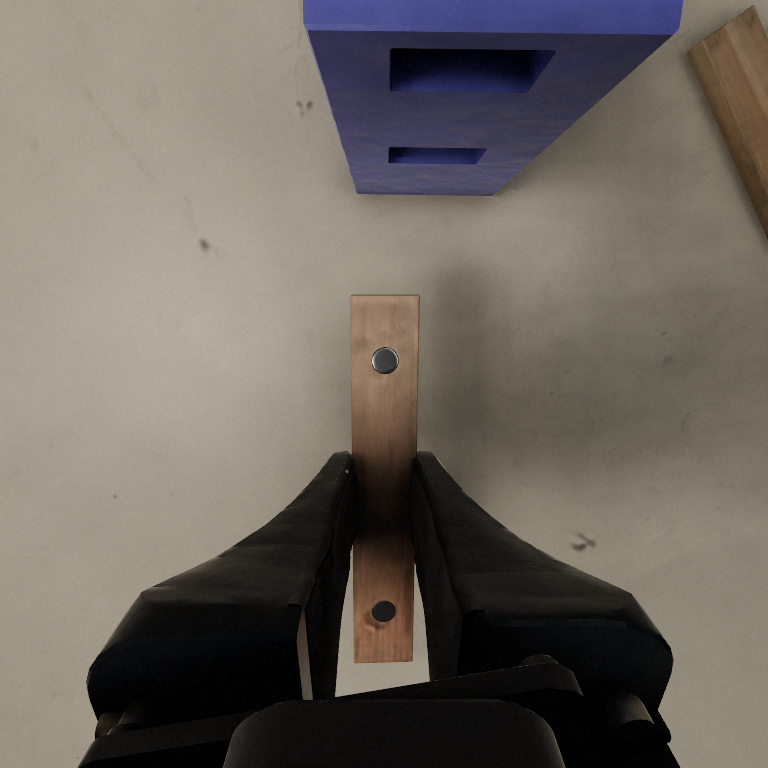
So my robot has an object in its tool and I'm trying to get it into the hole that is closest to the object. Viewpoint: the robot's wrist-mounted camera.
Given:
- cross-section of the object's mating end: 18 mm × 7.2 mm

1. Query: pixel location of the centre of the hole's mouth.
(435, 156)
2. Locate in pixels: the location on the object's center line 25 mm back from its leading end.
(384, 388)
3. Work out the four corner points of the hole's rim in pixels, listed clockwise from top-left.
(388, 147), (487, 148), (476, 164), (388, 163)
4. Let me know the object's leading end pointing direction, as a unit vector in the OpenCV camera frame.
[0.00, -0.98, -0.18]
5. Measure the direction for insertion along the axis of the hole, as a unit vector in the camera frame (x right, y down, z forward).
[0.01, -0.97, -0.22]
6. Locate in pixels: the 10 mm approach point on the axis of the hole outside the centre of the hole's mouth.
(433, 198)
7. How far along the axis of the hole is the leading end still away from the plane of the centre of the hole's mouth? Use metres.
0.0343 m
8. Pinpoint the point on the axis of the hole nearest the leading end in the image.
(429, 295)
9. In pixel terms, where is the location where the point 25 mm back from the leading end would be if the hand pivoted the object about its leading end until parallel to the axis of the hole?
(383, 387)
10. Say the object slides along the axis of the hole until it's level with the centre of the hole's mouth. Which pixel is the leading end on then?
(386, 151)
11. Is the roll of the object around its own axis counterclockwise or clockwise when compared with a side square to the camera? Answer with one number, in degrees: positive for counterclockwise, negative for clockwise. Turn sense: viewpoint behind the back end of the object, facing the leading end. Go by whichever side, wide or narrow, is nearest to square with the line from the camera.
-2
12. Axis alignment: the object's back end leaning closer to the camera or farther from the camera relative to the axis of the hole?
closer
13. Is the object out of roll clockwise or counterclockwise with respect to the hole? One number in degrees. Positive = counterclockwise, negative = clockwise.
-2
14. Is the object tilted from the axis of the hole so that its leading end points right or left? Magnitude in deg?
1° left
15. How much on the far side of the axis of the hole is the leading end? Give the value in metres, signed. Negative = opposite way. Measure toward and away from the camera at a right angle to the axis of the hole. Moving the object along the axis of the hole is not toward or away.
-0.0038
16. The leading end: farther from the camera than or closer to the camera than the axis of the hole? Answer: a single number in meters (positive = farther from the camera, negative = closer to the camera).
-0.0038
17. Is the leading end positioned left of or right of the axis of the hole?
left
